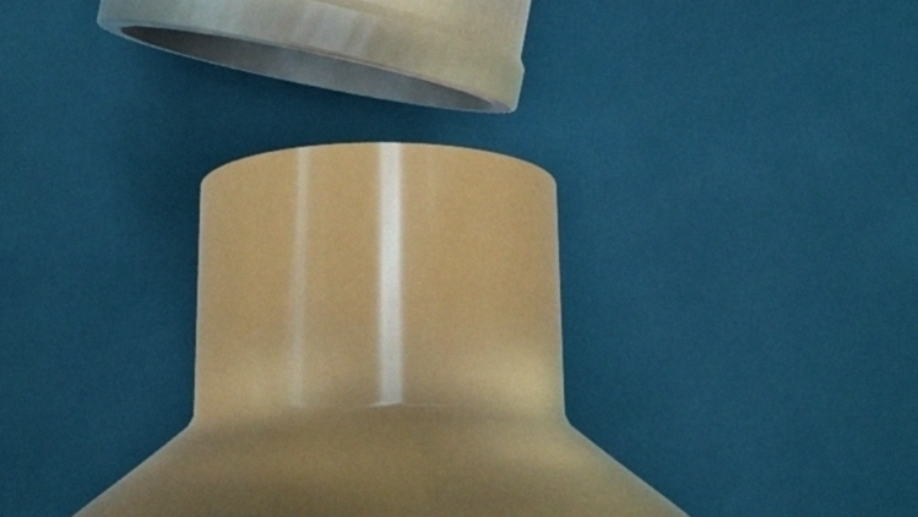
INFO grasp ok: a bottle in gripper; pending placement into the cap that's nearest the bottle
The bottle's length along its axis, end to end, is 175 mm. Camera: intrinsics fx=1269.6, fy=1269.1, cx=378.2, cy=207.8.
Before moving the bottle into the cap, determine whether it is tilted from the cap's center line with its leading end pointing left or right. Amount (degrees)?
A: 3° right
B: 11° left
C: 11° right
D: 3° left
B
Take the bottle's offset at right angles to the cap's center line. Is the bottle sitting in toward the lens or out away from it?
in
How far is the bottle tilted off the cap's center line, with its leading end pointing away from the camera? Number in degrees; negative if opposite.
+15
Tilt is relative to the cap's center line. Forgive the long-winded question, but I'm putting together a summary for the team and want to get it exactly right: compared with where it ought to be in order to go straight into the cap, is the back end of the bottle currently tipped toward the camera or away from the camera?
Toward
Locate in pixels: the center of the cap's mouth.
(308, 70)
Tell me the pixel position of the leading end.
(378, 191)
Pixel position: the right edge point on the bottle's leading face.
(551, 195)
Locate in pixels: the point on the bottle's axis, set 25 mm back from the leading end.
(379, 455)
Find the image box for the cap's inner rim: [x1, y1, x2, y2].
[120, 25, 493, 109]
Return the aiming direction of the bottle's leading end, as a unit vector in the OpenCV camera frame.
[0.00, -0.97, 0.23]
